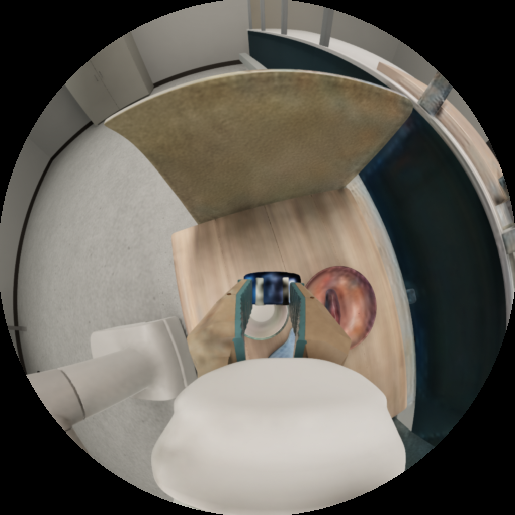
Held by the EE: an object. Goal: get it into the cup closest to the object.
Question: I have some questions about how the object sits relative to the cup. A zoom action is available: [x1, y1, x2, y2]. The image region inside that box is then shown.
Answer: [190, 260, 350, 420]
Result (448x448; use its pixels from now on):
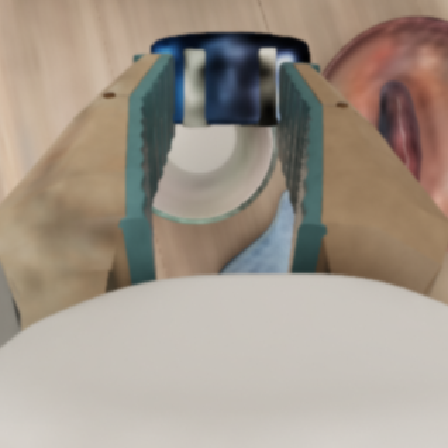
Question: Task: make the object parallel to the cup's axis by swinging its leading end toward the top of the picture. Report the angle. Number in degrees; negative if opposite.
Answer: +1
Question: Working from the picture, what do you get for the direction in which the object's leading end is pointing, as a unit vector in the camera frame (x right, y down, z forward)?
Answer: [0.06, 0.26, 0.96]
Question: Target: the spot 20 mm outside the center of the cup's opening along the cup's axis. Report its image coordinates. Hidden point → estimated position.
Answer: (194, 145)
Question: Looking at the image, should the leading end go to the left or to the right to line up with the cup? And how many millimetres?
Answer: Left, 18 mm
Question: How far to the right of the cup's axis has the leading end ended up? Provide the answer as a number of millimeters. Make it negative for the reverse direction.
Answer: +18
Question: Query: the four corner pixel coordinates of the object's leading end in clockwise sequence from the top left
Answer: (179, 73), (269, 73), (269, 125), (178, 126)
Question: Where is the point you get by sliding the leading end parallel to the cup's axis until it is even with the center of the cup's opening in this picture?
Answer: (224, 100)
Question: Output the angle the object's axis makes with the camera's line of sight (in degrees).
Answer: 3°
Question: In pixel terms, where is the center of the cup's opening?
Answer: (195, 143)
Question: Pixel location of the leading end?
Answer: (224, 99)
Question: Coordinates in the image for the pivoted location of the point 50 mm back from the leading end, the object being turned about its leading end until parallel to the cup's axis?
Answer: (227, 96)
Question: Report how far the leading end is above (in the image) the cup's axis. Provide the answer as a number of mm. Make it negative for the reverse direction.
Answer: +27
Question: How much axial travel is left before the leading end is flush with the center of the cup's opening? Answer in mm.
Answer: Can't tell exactly when looking along the axis: probably 5 to 38 mm. A look from the side would help.
